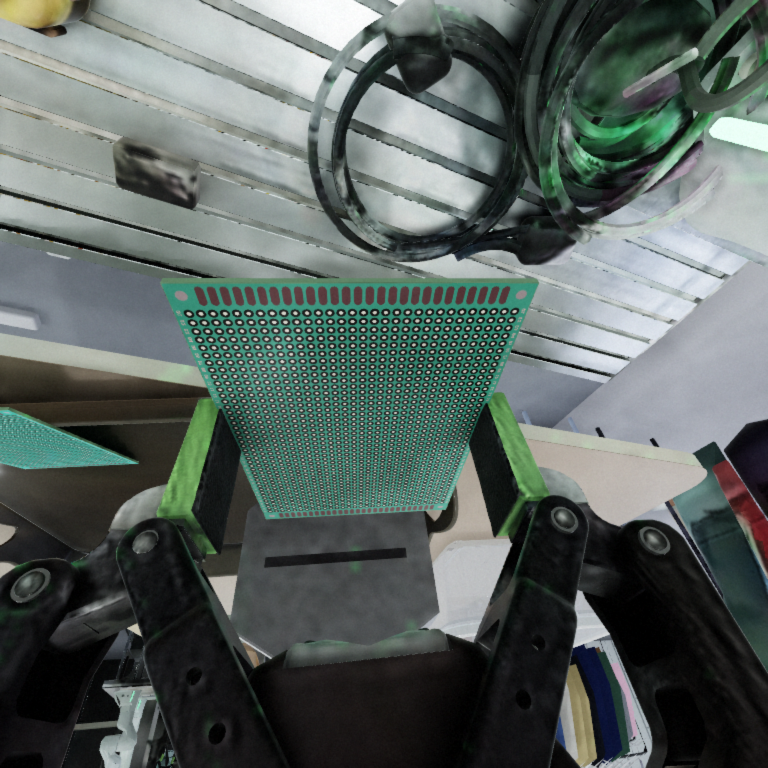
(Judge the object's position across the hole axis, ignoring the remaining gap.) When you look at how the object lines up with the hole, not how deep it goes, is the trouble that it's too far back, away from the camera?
No

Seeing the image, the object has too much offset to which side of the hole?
The right

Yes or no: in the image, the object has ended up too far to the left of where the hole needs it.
No

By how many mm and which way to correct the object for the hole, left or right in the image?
12.7 mm left
